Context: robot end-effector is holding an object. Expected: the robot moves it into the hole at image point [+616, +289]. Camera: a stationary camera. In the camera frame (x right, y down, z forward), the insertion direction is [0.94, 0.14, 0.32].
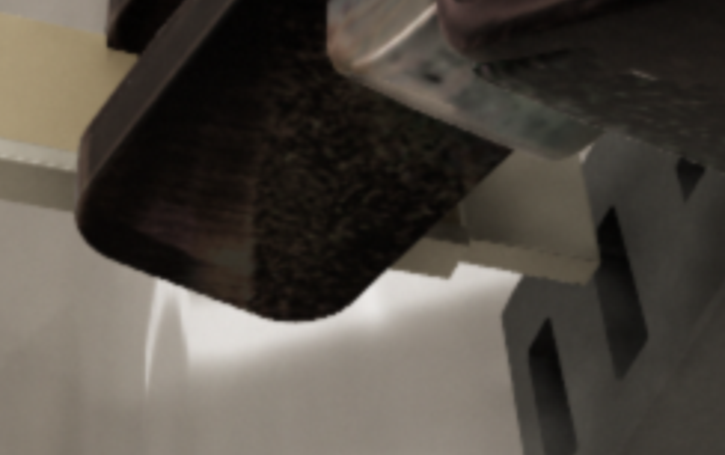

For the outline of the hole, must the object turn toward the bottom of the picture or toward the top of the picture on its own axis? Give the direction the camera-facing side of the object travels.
Up
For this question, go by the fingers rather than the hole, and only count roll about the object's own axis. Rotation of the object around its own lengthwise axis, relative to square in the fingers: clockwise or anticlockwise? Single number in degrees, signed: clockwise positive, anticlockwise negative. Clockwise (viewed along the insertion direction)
1
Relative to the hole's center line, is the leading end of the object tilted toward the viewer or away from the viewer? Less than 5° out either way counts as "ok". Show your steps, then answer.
Leading end at x=583, y=218
30 mm back along its center line: x=228, y=149
If it were straight, that would be at x=226, y=145
The difference has a component of 2.7 px toward the viewer
At about 2.38 px/mm, that's 2.7 / 2.38 = 1.1 mm
Its back end leans asin(1.1 / 30) = 2° that way, so its leading end points away from the viewer
Answer: ok
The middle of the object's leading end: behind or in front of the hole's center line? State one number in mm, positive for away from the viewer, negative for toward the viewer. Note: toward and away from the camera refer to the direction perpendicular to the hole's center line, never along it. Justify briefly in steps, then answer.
Leading end at x=583, y=218, hole at x=616, y=289
Gap along the axis ≈ 4.5 mm
Pushed straight in, it lands at x=633, y=228
Its miss has a component of 3.4 px toward the viewer
Scale that way ≈ 4.86 px/mm
Offset = 3.4 / 4.86 = 0.7 mm
Answer: -0.7
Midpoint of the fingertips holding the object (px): x=198, y=160
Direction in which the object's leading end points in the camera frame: [0.93, 0.13, 0.35]
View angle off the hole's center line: 66°
